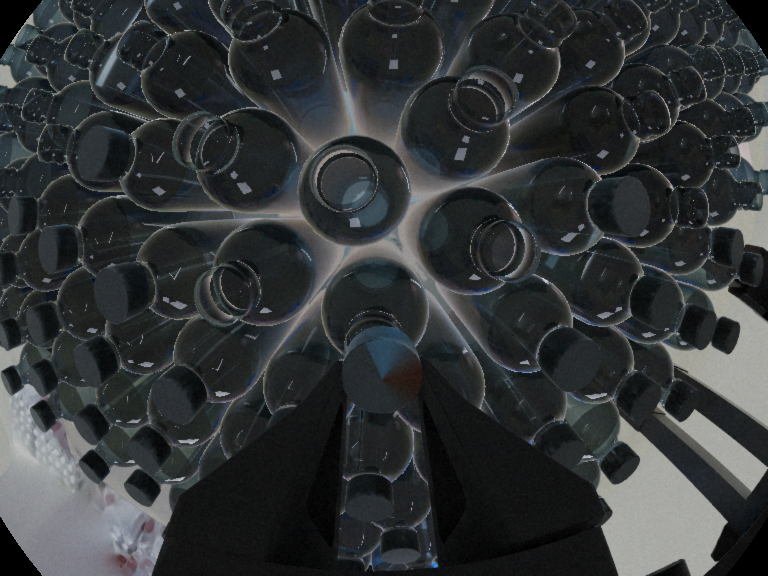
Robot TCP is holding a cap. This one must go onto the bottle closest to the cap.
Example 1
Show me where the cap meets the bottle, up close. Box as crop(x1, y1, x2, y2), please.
crop(330, 290, 470, 430)
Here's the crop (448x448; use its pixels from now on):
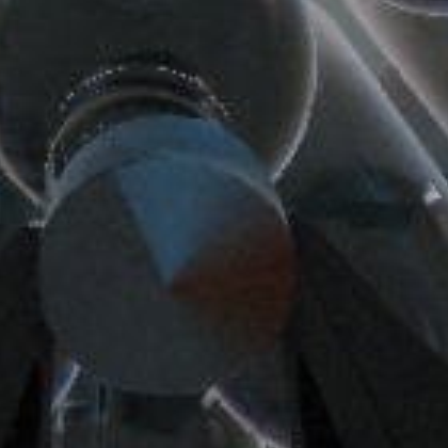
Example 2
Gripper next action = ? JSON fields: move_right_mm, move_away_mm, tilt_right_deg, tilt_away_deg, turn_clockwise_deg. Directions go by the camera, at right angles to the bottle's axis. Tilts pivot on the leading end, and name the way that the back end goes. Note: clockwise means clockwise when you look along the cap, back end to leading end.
{"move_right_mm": -2.9, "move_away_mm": -0.4, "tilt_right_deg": 0, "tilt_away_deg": 5, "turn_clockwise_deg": 0}
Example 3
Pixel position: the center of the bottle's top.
(141, 208)
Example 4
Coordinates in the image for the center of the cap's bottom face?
(165, 226)
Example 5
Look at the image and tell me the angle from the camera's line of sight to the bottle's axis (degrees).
26°
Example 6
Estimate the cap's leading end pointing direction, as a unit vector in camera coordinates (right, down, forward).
[-0.02, -0.14, 0.99]
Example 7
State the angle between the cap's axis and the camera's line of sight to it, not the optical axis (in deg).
21°
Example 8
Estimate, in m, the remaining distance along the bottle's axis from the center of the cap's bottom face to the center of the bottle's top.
0.0040 m
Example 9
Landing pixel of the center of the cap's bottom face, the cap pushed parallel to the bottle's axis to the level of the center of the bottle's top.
(164, 211)
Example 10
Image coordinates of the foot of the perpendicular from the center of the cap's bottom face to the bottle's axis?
(141, 223)
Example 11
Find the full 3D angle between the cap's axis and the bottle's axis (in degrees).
5°
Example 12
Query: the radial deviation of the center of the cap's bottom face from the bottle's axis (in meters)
0.0029 m
